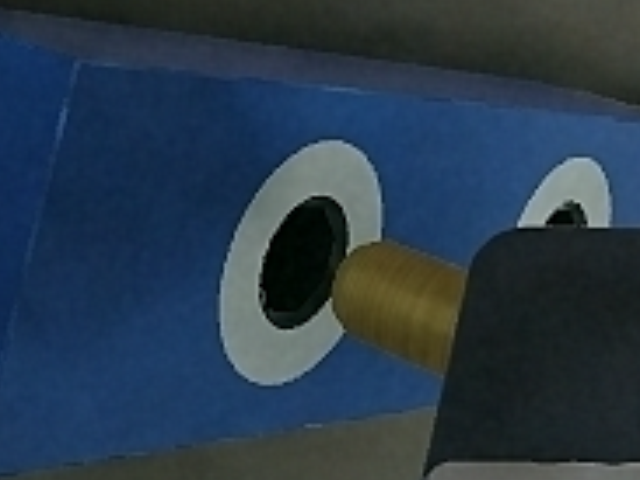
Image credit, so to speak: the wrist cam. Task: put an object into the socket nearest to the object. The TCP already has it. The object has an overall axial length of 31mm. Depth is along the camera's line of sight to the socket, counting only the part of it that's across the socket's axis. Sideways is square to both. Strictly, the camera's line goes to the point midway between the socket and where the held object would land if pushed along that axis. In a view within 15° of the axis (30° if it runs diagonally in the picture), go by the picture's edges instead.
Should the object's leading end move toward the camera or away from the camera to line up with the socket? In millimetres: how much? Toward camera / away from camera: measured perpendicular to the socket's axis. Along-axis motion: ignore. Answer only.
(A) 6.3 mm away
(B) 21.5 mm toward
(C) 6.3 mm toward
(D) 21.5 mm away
A
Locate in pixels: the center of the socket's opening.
(305, 261)
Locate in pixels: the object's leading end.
(354, 281)
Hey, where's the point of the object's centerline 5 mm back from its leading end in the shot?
(404, 301)
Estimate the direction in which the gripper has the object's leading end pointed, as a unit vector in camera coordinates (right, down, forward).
[-0.82, -0.22, 0.53]
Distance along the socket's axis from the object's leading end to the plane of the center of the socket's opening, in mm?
9.4 mm
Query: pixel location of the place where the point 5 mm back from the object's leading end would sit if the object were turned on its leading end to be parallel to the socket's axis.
(404, 300)
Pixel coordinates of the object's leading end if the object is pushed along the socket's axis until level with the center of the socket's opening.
(263, 246)
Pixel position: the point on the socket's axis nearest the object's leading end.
(393, 295)
